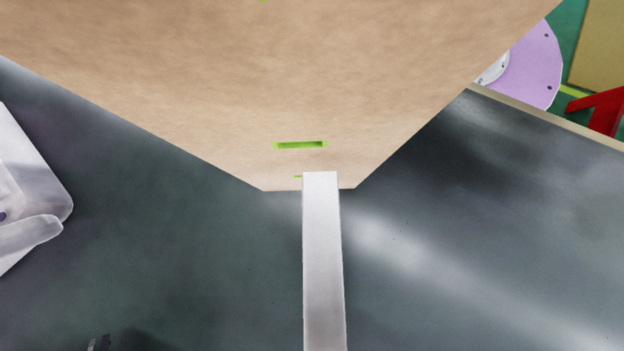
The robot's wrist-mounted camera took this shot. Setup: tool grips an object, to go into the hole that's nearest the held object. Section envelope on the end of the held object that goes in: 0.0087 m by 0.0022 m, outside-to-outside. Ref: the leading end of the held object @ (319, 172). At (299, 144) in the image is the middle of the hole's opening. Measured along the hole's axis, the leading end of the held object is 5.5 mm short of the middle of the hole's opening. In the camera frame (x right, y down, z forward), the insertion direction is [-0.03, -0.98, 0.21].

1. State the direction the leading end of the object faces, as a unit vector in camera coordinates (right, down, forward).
[-0.02, -0.99, 0.12]
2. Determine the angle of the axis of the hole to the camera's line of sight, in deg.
70°
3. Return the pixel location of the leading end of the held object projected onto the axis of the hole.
(300, 168)
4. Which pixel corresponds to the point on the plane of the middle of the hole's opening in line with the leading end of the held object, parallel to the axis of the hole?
(319, 149)
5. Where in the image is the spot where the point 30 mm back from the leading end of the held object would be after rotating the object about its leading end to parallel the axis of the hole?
(325, 314)
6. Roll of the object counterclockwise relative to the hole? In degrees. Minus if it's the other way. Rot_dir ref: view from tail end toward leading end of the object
2
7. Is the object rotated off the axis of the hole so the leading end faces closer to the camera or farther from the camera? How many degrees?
closer, 5°
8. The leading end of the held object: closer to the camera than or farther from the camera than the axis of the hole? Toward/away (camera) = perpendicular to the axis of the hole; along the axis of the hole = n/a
farther
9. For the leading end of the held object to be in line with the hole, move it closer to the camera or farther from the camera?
closer
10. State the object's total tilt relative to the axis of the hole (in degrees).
5°
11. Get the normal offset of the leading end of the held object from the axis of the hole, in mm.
6 mm
